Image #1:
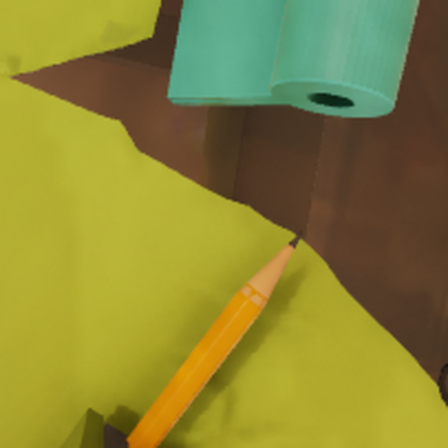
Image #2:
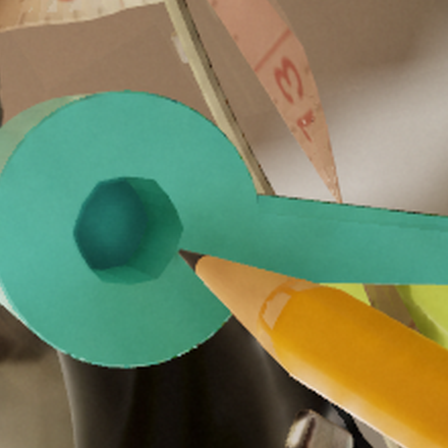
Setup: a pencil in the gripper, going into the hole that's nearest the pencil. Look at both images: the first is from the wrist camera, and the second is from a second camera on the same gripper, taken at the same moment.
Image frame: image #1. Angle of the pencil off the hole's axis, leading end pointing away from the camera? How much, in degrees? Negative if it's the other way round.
-2
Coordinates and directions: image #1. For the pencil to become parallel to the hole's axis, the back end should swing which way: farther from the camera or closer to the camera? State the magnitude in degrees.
2 degrees closer
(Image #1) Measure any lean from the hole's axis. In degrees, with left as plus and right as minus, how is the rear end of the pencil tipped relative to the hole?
+26°
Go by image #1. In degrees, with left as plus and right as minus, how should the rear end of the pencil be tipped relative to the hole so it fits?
-26°
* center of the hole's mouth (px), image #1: [330, 100]
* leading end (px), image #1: [302, 231]
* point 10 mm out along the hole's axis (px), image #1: [319, 150]
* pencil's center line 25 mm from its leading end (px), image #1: [232, 323]
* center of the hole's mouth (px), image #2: [128, 230]
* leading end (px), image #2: [180, 251]
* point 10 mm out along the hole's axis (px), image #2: [146, 236]
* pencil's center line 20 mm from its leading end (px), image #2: [324, 337]
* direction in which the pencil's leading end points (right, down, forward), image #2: [-0.53, -0.37, 0.76]
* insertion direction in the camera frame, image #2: [-0.20, -0.13, 0.97]
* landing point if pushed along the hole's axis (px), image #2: [125, 233]
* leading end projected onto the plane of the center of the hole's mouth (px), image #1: [330, 100]
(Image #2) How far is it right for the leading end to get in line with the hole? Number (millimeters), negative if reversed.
0
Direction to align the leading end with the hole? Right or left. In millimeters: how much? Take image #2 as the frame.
0 mm
